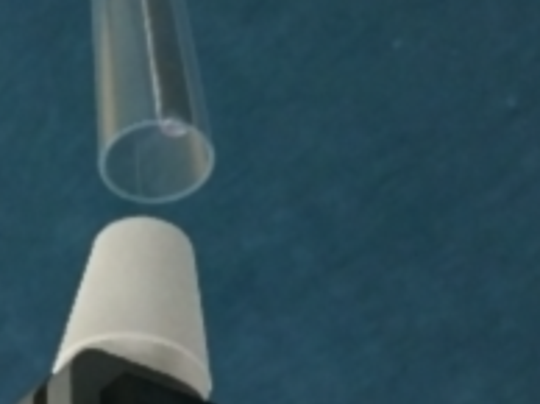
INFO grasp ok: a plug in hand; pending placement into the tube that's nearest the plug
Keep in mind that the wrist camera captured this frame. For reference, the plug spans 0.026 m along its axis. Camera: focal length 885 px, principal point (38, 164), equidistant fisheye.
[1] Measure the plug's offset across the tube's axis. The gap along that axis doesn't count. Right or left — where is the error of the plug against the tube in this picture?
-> Left
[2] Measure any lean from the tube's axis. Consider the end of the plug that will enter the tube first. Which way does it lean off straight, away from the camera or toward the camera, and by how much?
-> Away from the camera, 6°
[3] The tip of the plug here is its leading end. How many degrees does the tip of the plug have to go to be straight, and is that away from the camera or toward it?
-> 6°, toward the camera
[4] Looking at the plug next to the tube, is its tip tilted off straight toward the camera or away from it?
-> Its tip is tilted off away from the camera.
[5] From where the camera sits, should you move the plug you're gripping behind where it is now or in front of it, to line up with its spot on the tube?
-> Behind
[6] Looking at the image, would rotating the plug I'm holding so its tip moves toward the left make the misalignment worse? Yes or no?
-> No
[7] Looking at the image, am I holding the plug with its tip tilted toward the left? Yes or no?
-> No
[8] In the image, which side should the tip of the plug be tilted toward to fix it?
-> Left
